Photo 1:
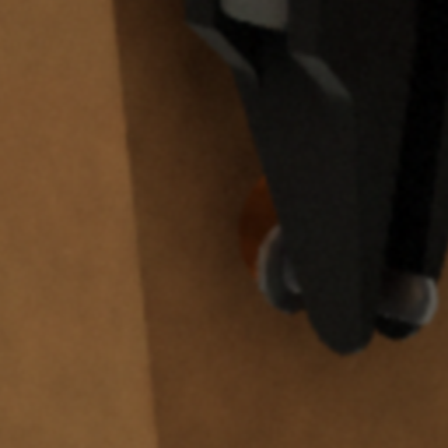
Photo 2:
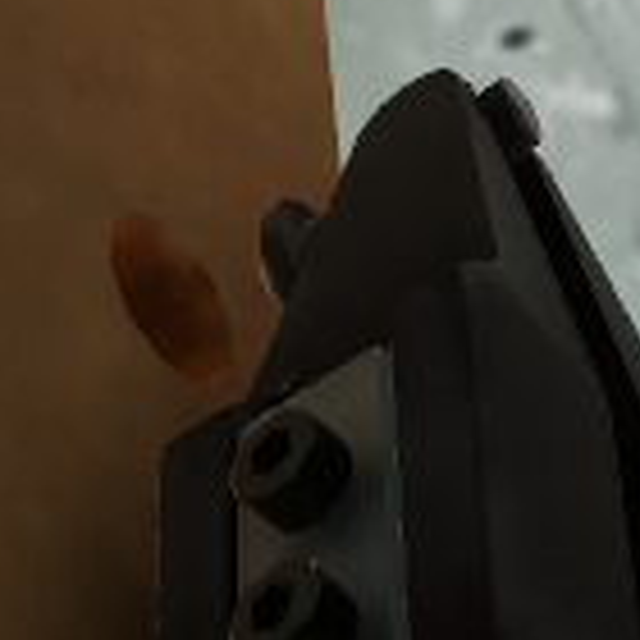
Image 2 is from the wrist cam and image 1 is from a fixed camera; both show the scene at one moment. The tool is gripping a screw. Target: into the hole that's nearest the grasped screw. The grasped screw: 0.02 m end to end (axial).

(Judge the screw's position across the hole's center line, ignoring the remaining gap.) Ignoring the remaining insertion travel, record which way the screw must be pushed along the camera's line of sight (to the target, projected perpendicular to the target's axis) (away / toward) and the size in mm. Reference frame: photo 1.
Away, 3.9 mm
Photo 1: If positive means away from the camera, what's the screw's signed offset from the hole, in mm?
-3.9 mm
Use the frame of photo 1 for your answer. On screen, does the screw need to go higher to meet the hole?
Yes
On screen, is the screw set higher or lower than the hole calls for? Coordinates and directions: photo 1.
lower
